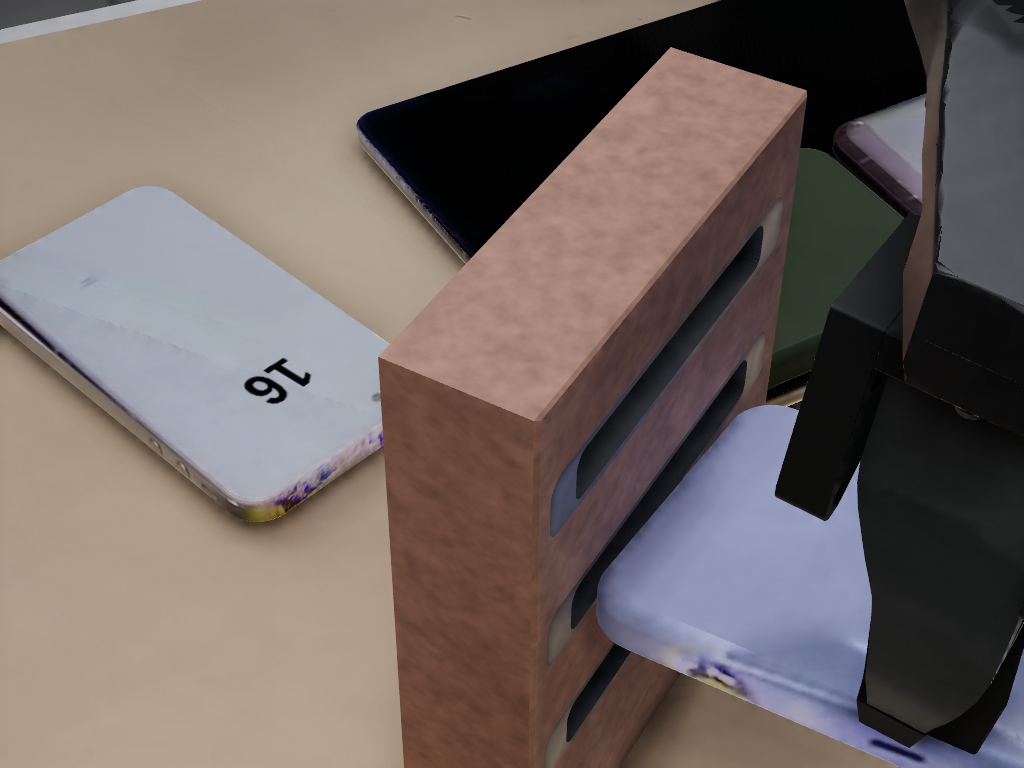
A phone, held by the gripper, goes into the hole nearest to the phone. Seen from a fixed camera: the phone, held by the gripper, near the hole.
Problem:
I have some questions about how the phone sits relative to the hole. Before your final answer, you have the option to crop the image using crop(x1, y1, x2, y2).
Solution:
crop(470, 210, 1010, 750)
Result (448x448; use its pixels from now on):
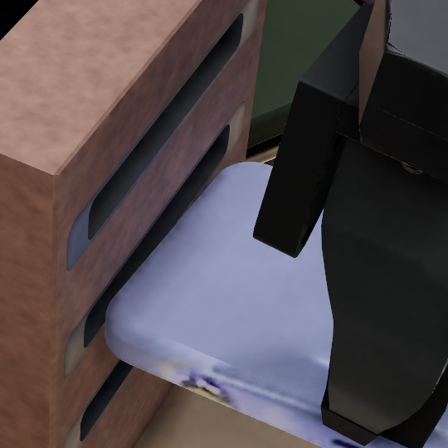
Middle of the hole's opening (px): [161, 229]
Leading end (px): [165, 243]
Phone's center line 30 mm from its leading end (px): [296, 294]
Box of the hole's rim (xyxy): [83, 129, 229, 342]
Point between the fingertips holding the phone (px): [419, 352]
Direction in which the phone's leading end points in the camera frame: [-0.85, -0.32, 0.41]
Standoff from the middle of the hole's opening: 2 mm
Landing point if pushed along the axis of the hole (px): [158, 239]
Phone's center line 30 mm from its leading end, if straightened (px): [296, 297]

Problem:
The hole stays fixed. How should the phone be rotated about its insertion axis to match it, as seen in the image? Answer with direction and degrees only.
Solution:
counterclockwise 6 degrees

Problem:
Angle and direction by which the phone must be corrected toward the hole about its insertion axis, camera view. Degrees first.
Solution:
6° counterclockwise

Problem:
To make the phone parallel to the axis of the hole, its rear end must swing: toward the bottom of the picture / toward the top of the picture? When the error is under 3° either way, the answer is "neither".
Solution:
neither

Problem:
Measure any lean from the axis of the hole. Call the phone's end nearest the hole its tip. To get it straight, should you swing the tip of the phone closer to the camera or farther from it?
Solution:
closer
